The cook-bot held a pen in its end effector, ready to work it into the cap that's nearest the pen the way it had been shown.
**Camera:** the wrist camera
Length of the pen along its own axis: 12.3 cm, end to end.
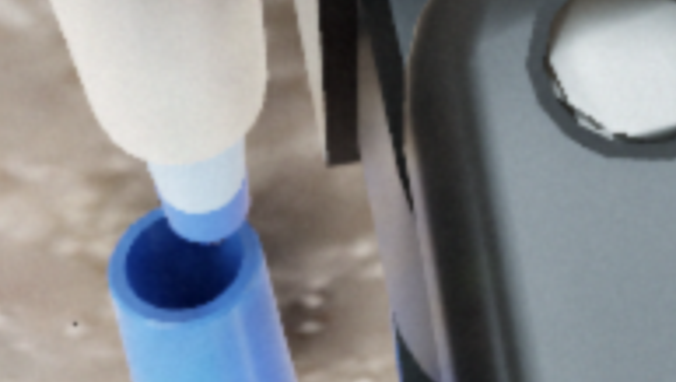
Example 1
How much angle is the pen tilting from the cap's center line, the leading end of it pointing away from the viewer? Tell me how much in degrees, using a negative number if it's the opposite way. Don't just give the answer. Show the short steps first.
Leading end at [215, 236]
30 mm back along its center line: [176, 71]
If it were straight, that would be at [164, 7]
The difference has a component of 58.2 px toward the viewer
At about 8.83 px/mm, that's 58.2 / 8.83 = 6.6 mm
Its back end leans asin(6.6 / 30) = 13° that way, so its leading end points away from the viewer
=> +13
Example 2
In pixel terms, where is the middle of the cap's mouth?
[184, 259]
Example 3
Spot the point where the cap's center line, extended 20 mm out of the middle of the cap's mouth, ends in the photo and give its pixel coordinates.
[148, 118]
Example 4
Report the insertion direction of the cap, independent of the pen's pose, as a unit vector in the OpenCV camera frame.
[0.06, 0.75, 0.66]
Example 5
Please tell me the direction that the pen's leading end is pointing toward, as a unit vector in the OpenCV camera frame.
[0.01, 0.59, 0.80]
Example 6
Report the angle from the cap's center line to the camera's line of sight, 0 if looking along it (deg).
38
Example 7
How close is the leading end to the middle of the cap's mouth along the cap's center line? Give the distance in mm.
2.2 mm
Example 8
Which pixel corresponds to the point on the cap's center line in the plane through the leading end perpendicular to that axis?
[180, 244]
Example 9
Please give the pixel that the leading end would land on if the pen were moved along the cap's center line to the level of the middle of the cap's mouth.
[218, 250]
